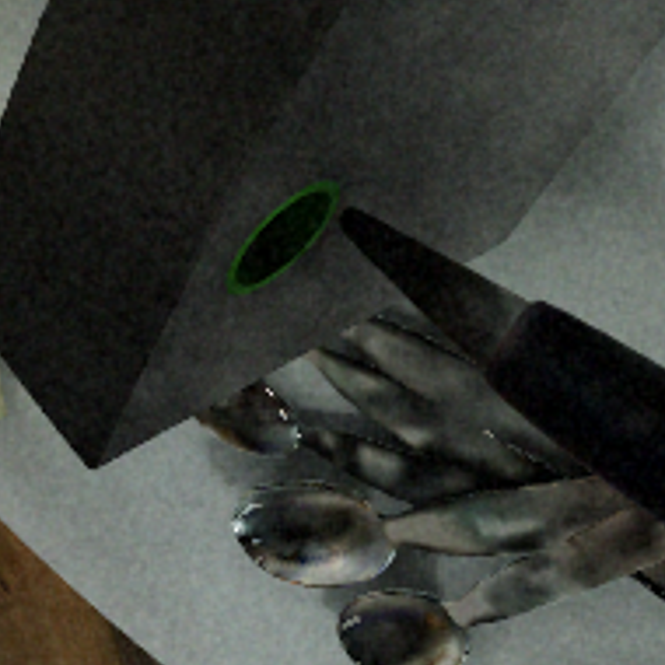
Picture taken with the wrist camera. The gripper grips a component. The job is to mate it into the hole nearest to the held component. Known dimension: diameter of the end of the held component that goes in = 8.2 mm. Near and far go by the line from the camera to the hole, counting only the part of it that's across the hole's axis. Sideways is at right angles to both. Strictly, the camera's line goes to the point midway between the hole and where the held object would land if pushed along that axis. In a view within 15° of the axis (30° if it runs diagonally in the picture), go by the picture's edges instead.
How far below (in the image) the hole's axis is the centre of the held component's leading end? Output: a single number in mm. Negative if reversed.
-4.8
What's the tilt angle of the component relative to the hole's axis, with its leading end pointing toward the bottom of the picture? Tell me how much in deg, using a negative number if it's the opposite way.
7
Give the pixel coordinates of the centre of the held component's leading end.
(341, 213)
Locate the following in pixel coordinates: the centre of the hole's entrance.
(284, 239)
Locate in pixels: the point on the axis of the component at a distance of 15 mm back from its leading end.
(492, 326)
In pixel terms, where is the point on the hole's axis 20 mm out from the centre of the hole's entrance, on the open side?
(462, 416)
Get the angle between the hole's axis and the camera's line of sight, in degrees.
71
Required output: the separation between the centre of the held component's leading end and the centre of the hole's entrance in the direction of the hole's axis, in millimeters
2.1
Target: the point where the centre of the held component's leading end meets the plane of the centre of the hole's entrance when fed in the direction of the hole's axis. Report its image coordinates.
(324, 195)
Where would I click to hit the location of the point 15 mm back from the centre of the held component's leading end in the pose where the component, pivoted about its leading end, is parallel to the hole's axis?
(476, 344)
